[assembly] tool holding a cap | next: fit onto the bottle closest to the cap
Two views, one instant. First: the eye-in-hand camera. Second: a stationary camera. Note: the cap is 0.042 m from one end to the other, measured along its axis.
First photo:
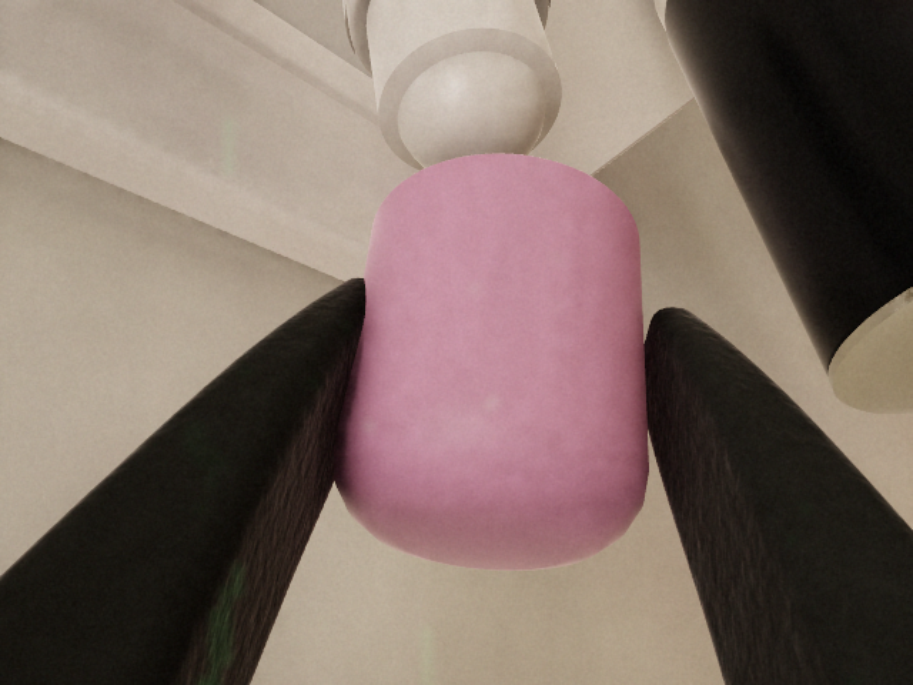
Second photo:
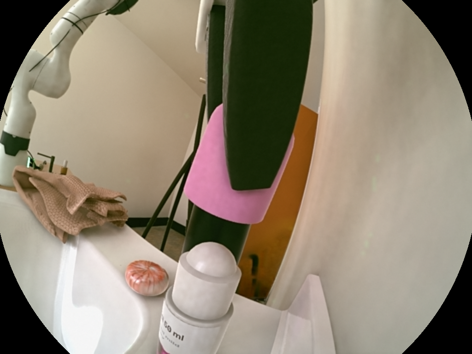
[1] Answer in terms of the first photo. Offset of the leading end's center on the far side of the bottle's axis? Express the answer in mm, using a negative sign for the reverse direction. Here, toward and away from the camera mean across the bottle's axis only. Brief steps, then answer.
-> The first photo: leading end at (503, 250), bottle at (482, 159)
The second photo: leading end at (224, 201), bottle at (216, 244)
Let g be the gap along the axis, d the offset away from the first photo's camera, and s the offset to the right in the first photo
s ≈ 0.0 mm
In the first photo it looks 12.6 mm out along the axis: 0.71 g + 0.71 d = 12.6
In the second photo it looks -2.2 mm across the axis (right is positive): 0.84 d - 0.55 s = -2.2
Solving: g = 20.4 mm, d = -2.6 mm
Answer: -2.6

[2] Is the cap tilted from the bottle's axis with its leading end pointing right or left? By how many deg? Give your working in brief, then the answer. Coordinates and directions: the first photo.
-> Leading end at (503, 250)
30 mm back along its center line: (489, 449)
If it were straight, that would be at (549, 447)
The difference has a component of 58.6 px left
At about 8.5 px/mm, that's 58.6 / 8.5 = 6.9 mm
Its rear end leans asin(6.9 / 30) = 13° that way, so its leading end points right
Answer: right, 13°
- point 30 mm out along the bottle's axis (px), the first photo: (519, 316)
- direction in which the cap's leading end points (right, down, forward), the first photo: [0.09, -0.85, 0.52]
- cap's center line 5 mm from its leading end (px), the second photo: (228, 191)
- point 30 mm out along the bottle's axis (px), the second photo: (235, 182)
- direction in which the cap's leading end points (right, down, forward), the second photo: [-0.37, 0.92, 0.14]
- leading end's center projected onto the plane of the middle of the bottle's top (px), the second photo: (211, 244)
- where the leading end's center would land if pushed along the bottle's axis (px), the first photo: (479, 147)

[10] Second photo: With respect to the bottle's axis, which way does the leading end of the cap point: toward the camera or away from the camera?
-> away

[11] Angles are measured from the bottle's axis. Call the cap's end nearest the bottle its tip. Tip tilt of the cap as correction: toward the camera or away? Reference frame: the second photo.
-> As correction, the tip should be tilted 12° toward the camera.
